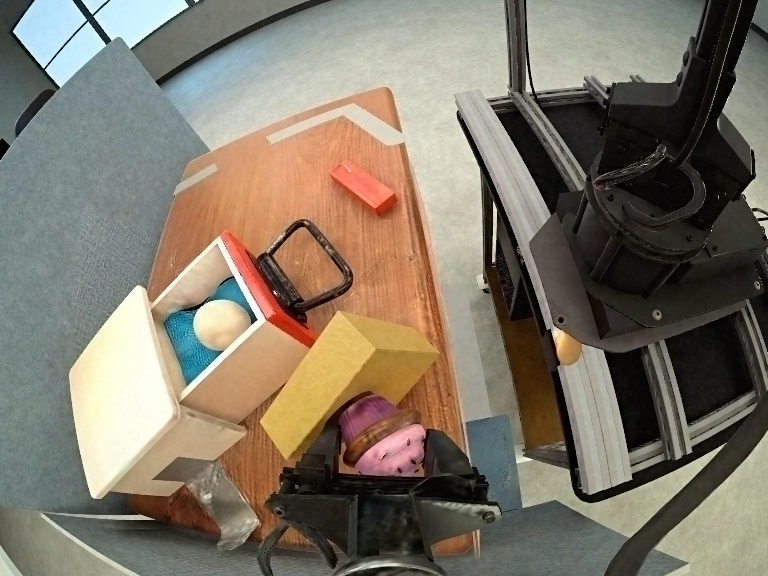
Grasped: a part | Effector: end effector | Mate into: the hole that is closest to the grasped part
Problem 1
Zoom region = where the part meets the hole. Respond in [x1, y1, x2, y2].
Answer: [290, 360, 460, 530]
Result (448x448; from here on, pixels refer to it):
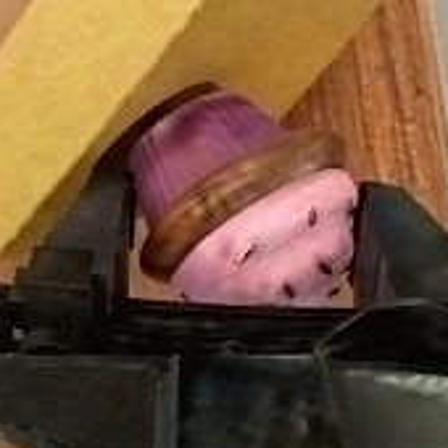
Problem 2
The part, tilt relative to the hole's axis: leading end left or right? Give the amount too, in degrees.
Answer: 8 deg right
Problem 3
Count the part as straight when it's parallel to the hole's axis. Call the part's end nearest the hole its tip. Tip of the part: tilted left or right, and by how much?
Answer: Right by 8°
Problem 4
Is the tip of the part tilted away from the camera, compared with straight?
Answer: Yes
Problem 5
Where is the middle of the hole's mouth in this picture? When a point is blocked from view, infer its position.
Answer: (155, 142)
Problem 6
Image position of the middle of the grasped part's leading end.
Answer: (184, 130)
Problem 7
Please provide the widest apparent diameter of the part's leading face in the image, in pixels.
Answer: 135
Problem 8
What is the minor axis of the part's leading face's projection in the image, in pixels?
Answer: 47
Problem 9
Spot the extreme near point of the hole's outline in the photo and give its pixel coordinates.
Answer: (135, 121)
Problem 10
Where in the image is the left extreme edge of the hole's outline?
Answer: (89, 197)
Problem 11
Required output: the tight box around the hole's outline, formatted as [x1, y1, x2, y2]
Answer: [85, 81, 221, 198]
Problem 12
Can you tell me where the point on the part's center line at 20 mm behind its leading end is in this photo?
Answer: (232, 199)
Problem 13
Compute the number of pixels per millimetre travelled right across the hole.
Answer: 4.3
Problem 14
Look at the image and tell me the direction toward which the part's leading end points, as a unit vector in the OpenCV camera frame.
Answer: [-0.55, -0.62, 0.57]
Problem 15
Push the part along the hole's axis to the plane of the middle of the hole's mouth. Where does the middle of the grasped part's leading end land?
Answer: (178, 122)
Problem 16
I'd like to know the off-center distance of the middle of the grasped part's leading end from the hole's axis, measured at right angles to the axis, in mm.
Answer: 7.0
